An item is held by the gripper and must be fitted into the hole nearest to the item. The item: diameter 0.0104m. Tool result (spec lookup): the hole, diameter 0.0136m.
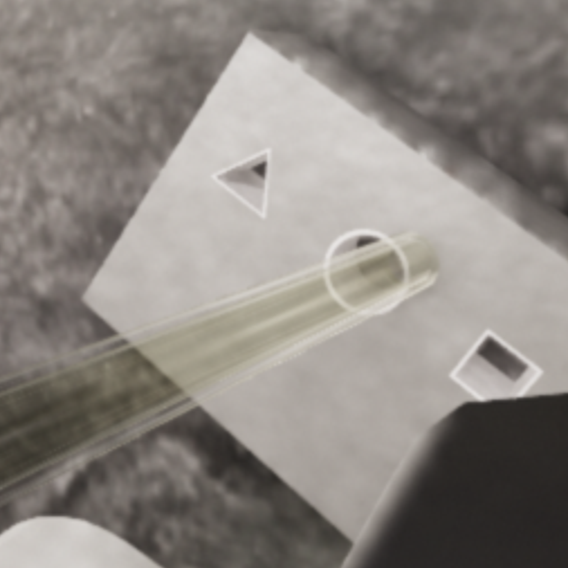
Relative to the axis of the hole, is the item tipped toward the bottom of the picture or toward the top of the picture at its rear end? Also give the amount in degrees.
0°
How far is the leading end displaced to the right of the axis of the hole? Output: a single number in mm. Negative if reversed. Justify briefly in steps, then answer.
Leading end at [410, 261], hole at [365, 272]
Gap along the axis ≈ 1.5 mm
Pushed straight in, it lands at [412, 260]
Its miss has a component of 46.4 px to the right
Scale that way ≈ 5.68 px/mm
Offset = 46.4 / 5.68 = 8.2 mm
=> 8.2
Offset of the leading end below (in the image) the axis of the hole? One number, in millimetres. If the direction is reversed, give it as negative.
-3.0
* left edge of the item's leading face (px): [381, 258]
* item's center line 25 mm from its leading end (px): [350, 287]
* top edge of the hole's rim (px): [366, 234]
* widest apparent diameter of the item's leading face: 61 px
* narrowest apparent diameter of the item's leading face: 56 px
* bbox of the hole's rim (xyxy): [328, 234, 403, 310]
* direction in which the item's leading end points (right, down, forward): [0.58, -0.08, 0.81]
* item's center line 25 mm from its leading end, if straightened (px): [373, 290]
